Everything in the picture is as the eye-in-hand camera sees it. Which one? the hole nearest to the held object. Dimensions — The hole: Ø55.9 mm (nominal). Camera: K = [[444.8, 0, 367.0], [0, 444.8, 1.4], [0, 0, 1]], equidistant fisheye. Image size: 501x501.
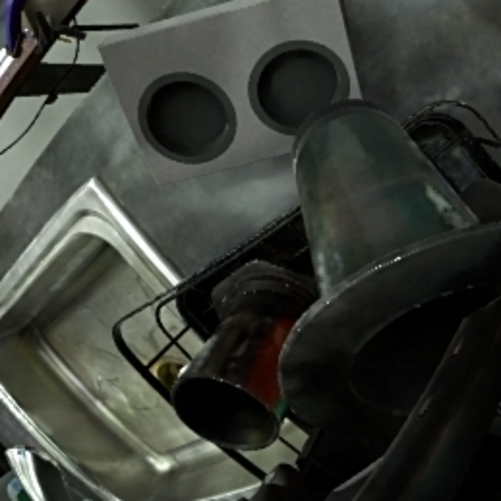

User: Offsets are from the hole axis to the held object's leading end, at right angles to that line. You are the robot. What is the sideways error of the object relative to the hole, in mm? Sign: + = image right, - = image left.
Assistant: +14.3 mm

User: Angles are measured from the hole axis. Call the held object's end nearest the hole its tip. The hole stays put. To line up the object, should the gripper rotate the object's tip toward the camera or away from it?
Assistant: Rotate the tip 6° toward the camera.
